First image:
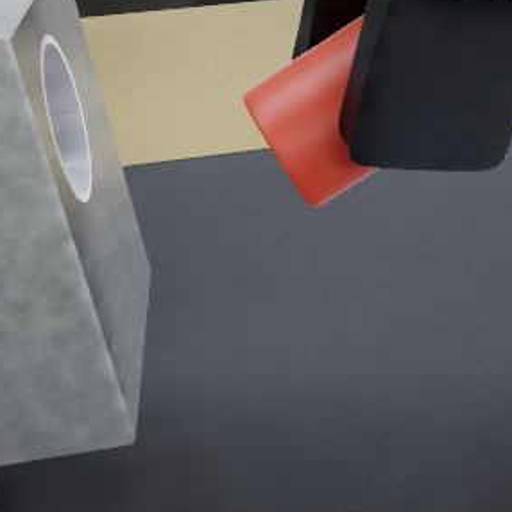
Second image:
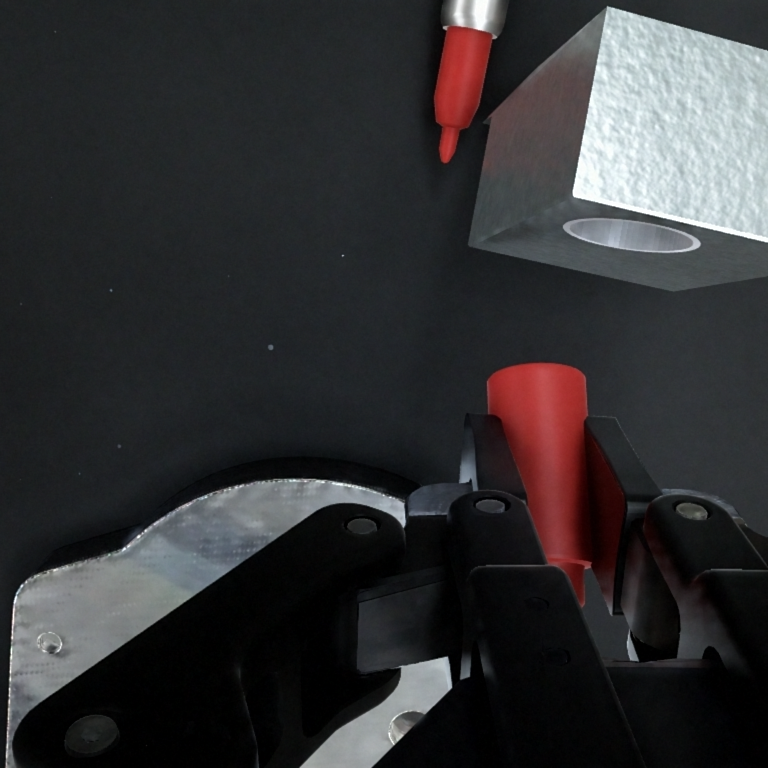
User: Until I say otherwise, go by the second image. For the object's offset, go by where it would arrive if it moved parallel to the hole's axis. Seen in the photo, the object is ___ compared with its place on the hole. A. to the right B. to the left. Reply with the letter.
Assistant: B
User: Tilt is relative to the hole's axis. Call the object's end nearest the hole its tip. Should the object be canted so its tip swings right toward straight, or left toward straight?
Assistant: Right
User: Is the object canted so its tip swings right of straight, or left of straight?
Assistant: Left
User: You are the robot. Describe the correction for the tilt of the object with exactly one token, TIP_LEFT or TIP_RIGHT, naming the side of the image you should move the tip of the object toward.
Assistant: TIP_RIGHT
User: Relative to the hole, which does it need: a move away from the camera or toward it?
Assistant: toward
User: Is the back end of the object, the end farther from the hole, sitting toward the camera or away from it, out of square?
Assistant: Toward the camera
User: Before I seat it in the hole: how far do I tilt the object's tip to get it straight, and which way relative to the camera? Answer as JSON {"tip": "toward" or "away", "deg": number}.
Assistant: {"tip": "toward", "deg": 17}
